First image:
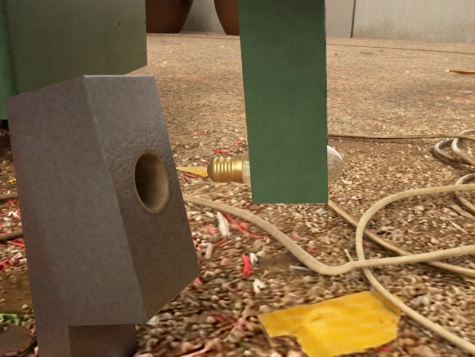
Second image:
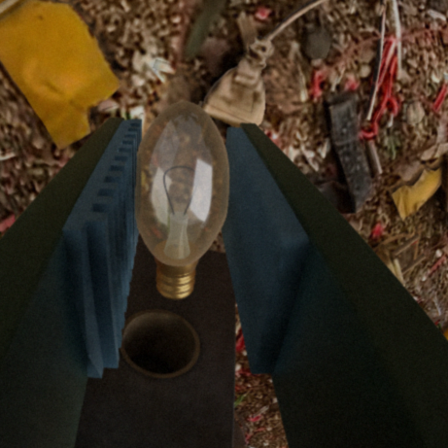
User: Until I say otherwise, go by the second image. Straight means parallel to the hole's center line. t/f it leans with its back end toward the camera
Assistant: false

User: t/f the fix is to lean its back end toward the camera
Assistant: true

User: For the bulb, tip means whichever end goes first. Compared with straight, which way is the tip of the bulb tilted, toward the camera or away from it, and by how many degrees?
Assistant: Toward the camera, 7.1°

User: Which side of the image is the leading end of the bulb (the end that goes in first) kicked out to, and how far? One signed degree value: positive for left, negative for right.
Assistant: -10.2°

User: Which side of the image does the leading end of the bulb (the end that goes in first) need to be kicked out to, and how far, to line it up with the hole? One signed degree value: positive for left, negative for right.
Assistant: 10.2°
